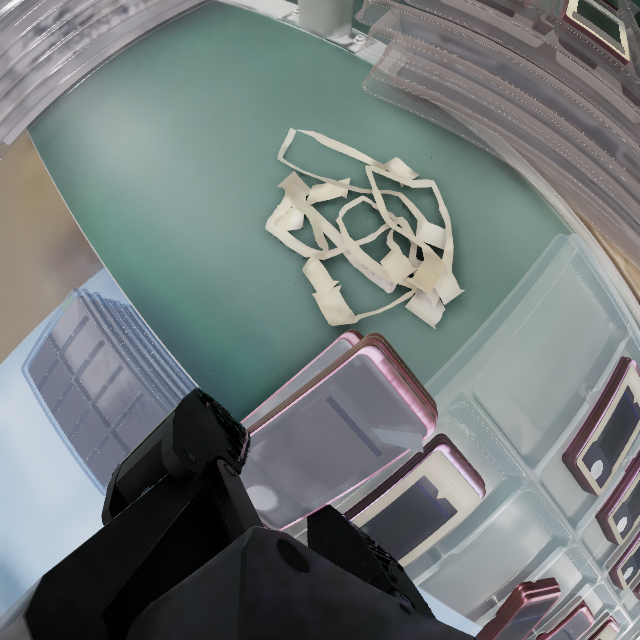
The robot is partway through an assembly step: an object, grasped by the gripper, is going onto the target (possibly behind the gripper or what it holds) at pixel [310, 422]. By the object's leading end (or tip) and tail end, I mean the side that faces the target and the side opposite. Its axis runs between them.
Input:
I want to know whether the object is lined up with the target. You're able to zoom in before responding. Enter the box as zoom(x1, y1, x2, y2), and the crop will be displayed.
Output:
zoom(160, 260, 510, 610)
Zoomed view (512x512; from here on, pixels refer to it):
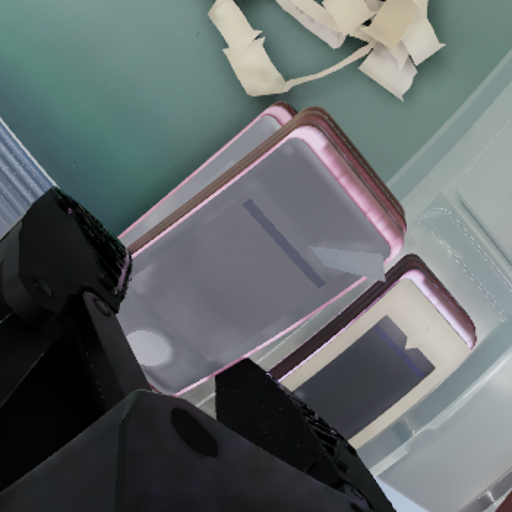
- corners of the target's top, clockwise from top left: (79, 261), (278, 100), (366, 205), (165, 362)

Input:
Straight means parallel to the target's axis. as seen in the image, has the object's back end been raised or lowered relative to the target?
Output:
it's been lowered.

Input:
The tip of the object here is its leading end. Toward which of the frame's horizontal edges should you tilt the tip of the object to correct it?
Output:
Toward the bottom edge
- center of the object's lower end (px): (237, 257)
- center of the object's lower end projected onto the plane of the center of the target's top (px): (237, 245)
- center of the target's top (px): (220, 238)
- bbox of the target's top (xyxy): [79, 100, 366, 362]

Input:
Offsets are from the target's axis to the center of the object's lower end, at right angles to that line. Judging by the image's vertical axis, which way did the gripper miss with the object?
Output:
Down

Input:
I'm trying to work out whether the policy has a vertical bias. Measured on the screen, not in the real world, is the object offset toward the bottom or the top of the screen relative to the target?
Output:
Bottom
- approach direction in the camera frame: [0.01, 0.14, 0.99]

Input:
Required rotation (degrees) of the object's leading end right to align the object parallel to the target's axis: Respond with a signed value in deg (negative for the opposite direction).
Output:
-2

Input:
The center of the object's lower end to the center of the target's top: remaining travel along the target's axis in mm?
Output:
Hard to tell from nearly end-on: roughly 13 to 32 mm. A look from the side would settle it.

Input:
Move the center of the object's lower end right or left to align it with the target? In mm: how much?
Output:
7 mm left

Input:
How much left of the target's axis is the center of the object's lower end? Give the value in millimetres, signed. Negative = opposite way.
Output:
-7
